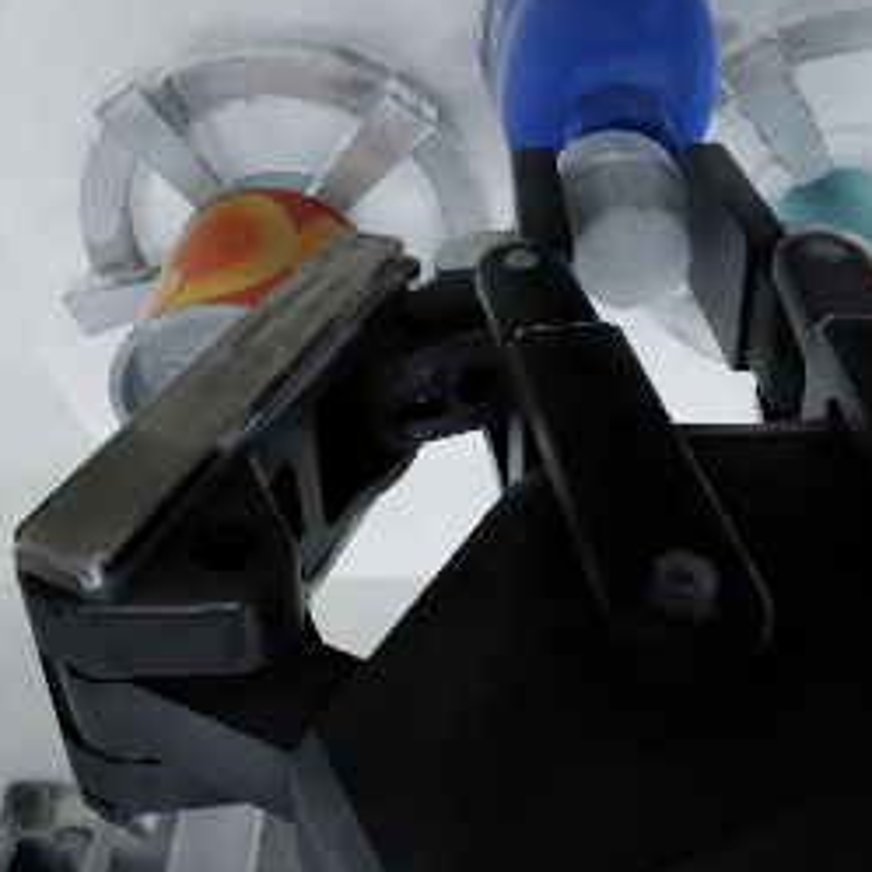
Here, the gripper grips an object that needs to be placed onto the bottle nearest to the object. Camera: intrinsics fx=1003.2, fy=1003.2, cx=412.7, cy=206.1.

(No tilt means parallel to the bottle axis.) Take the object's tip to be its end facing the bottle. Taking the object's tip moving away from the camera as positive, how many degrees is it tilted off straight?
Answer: 5.0°

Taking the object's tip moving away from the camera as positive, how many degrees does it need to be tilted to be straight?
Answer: -5.0°

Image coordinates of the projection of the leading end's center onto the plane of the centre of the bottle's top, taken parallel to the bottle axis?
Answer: (607, 185)

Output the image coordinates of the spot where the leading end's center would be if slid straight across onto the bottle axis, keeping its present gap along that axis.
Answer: (625, 167)

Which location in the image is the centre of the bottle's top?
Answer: (623, 158)

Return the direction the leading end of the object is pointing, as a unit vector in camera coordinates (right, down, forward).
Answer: [0.03, -0.44, 0.90]

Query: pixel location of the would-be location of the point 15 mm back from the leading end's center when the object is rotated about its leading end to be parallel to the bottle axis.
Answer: (619, 241)

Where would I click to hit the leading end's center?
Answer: (609, 193)

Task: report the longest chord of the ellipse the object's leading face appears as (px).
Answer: 142

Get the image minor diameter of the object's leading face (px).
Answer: 123

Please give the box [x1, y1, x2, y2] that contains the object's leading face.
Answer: [539, 129, 679, 254]

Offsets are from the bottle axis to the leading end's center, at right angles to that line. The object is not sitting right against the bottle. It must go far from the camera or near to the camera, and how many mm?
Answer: Near to the camera, by 4.6 mm.

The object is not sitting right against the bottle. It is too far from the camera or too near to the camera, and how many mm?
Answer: Too far from the camera, by 4.6 mm.

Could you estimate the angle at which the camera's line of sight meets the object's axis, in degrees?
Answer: 27.1

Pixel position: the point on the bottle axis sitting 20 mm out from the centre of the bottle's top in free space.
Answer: (638, 220)
